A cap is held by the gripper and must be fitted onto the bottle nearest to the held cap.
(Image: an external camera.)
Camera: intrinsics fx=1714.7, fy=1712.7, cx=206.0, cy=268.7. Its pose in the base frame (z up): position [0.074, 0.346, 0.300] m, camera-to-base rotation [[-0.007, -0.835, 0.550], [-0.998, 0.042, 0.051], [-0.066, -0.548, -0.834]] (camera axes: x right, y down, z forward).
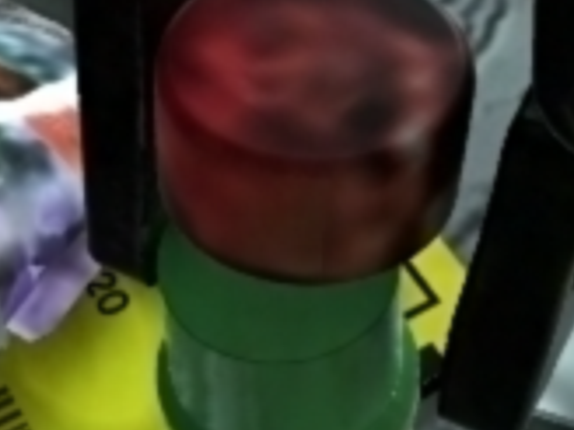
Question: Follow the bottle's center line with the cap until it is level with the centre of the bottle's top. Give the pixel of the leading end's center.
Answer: [310, 250]

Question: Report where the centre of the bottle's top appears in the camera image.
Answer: [278, 257]

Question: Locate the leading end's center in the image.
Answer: [308, 172]

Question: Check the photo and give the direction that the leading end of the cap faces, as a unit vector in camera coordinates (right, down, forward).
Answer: [0.01, 0.65, 0.76]

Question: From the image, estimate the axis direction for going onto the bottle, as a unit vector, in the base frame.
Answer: [0.00, 0.00, -1.00]

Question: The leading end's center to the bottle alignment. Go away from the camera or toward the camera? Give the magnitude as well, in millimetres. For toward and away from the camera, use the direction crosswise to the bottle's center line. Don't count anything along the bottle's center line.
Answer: toward, 0.5 mm

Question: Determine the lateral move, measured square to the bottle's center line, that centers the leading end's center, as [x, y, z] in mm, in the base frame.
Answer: [-0.5, 2.8, 0.0]

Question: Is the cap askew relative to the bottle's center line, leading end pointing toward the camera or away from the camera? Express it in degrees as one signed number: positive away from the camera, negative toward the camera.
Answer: -7

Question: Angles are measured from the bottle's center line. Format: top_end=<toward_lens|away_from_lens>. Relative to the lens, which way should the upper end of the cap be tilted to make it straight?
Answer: top_end=toward_lens

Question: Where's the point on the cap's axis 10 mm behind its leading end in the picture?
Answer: [312, 81]

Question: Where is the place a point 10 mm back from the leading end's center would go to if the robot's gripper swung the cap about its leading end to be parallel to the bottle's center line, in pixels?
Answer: [305, 94]

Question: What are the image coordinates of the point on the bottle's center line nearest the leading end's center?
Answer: [274, 179]

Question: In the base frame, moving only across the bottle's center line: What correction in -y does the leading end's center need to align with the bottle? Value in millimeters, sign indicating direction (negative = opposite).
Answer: -2.8
